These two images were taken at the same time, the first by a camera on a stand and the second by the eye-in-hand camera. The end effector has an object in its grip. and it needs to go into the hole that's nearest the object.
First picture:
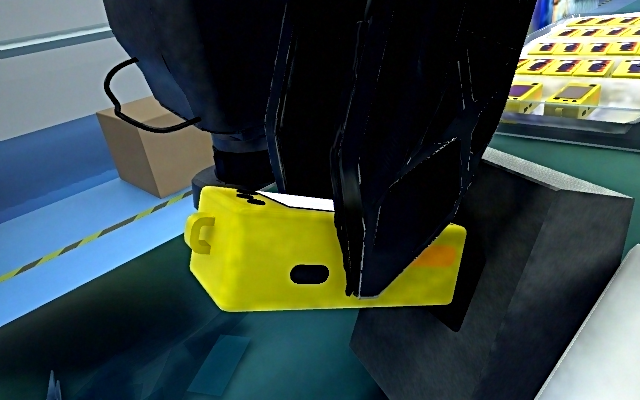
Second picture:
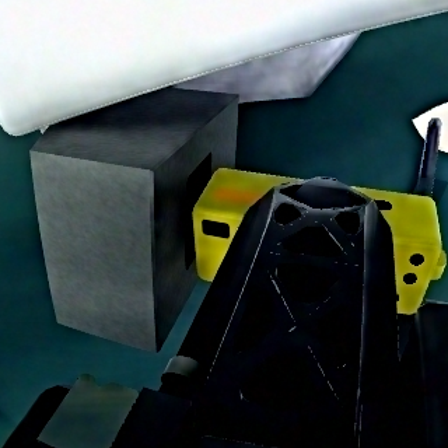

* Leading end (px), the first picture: [427, 253]
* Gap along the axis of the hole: 3.2 mm

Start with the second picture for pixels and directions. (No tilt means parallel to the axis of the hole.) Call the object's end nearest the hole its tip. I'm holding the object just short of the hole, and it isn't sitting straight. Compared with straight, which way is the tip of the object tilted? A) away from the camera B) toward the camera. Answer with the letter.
A
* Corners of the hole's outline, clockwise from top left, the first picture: [415, 210], [488, 255], [456, 337], [393, 280]

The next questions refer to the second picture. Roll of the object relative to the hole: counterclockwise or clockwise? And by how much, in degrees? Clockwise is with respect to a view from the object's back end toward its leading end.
11° counterclockwise

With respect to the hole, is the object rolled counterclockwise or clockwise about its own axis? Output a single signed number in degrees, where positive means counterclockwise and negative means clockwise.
11
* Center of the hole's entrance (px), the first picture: [434, 269]

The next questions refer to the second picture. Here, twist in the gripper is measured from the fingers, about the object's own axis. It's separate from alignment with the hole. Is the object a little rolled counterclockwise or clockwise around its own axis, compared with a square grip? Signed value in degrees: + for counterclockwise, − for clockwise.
7
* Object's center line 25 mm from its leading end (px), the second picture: [295, 238]
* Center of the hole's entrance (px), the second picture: [199, 209]
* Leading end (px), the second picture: [205, 223]
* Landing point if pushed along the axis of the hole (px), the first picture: [436, 253]

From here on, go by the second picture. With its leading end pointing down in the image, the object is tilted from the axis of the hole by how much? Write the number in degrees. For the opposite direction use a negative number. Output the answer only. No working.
-1

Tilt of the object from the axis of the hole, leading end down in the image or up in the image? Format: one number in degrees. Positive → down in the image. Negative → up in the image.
-1
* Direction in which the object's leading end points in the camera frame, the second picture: [-0.96, -0.13, 0.25]
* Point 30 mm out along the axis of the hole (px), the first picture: [343, 271]

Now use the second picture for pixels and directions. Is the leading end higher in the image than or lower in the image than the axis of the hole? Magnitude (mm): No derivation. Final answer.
3.4 mm lower

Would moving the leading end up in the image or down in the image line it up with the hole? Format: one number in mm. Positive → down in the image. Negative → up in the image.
-3.4

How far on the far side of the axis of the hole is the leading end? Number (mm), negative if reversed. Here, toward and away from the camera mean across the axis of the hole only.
-3.1

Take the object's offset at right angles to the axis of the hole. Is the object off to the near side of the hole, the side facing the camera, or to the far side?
near
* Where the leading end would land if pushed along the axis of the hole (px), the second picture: [194, 221]

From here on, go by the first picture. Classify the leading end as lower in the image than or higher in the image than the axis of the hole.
Higher

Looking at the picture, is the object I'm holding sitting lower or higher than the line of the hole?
higher
